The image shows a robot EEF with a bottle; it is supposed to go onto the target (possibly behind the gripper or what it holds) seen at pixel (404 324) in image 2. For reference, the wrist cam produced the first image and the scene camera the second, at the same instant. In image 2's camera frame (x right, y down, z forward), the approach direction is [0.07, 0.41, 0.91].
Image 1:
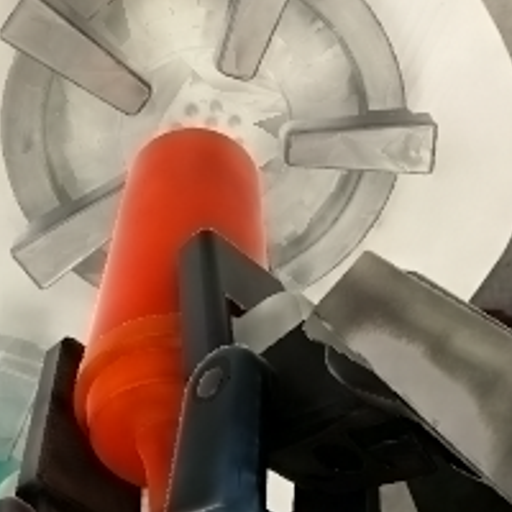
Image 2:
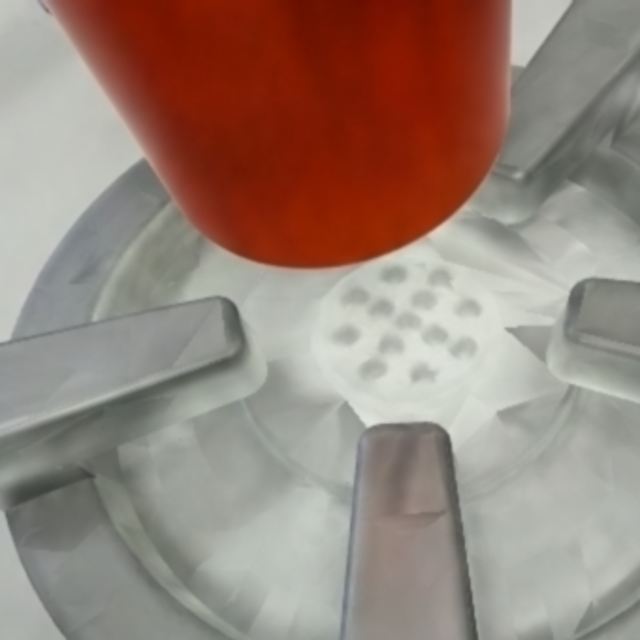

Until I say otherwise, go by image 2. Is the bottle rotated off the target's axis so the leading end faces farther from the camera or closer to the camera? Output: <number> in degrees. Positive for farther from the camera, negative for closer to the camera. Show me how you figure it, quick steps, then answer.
If it were straight, the bottle would be seen about 52° from end-on
It's seen about 48° from end-on
Its tail end leans 52 - 48 = 4° closer to the camera, so its leading end points farther from the camera
Answer: 4

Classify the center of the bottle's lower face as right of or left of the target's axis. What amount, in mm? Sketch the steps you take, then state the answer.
Leading end at [334, 128], target at [404, 324]
Gap along the axis ≈ 35.7 mm
Pushed straight on, it lands at [370, 330]
Its miss has a component of 34.6 px left
Scale that way ≈ 6.38 px/mm
Offset = 34.6 / 6.38 = 5.4 mm
Answer: 5.4 mm left
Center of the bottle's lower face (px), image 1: [193, 187]
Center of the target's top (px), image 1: [206, 138]
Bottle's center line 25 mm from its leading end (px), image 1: [191, 234]
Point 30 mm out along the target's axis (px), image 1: [210, 171]
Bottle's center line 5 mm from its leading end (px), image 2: [322, 86]
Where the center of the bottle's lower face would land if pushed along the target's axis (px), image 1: [190, 146]

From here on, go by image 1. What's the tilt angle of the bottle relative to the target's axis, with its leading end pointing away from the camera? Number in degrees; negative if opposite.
-6
